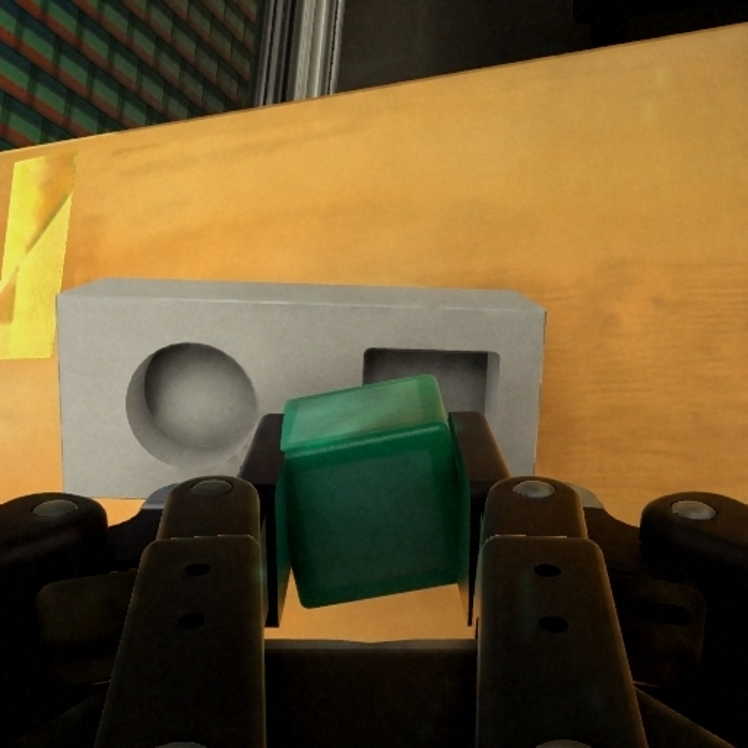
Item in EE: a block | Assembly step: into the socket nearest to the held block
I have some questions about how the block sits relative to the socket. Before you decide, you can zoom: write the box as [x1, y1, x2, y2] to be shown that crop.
[140, 220, 560, 640]
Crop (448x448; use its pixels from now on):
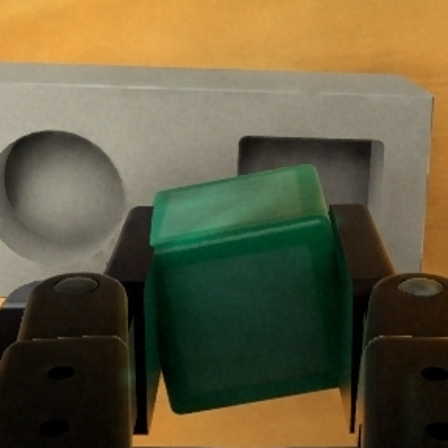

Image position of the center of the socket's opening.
[308, 206]

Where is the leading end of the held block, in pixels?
[248, 249]

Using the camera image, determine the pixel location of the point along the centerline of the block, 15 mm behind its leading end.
[248, 282]

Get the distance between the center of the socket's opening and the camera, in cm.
19.4 cm

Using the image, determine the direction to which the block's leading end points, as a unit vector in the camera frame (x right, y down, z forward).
[0.00, -0.27, 0.96]

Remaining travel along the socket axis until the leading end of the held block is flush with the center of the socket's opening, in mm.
30 mm

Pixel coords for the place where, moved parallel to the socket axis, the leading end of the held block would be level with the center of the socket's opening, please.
[245, 206]

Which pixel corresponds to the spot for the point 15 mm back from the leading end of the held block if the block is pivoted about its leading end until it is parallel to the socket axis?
[249, 276]

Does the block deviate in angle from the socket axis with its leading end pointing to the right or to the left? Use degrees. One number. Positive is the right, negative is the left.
1

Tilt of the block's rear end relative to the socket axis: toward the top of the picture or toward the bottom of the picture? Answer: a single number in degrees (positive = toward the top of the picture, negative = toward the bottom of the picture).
-4

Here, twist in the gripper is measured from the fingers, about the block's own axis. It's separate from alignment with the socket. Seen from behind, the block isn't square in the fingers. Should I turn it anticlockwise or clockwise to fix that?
clockwise

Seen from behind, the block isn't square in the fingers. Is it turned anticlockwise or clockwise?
anticlockwise

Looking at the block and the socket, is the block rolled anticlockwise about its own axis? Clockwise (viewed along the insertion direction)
yes

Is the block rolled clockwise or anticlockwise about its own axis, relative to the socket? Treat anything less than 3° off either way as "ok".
anticlockwise

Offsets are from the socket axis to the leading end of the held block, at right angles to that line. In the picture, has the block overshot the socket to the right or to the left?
It has overshot to the left.

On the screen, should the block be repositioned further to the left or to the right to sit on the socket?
It should be repositioned further to the right.

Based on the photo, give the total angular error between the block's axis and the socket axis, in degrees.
4
